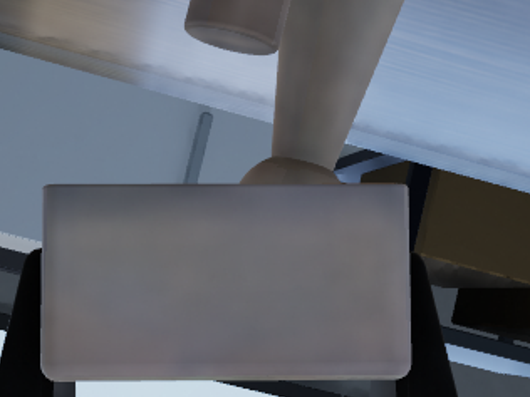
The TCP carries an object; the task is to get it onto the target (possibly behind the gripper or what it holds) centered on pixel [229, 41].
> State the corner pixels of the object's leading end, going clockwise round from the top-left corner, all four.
(39, 183), (413, 182), (369, 214), (72, 215)
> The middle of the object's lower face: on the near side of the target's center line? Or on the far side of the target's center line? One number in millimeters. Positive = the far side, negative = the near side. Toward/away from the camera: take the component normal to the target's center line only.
4
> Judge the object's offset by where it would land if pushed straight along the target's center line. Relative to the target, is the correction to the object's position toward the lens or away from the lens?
Toward the lens
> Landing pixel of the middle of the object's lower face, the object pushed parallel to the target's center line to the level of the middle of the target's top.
(258, 59)
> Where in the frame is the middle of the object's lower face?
(223, 200)
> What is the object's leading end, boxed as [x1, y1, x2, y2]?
[39, 182, 413, 215]
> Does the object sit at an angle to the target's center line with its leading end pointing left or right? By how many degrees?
Left, 14°
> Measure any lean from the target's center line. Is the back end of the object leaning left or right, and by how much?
Right, 14°
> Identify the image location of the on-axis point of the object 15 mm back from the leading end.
(224, 367)
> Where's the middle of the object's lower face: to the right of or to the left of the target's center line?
Right
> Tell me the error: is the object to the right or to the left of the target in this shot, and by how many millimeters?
To the right, 3 millimeters
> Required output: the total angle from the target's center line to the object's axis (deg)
14°
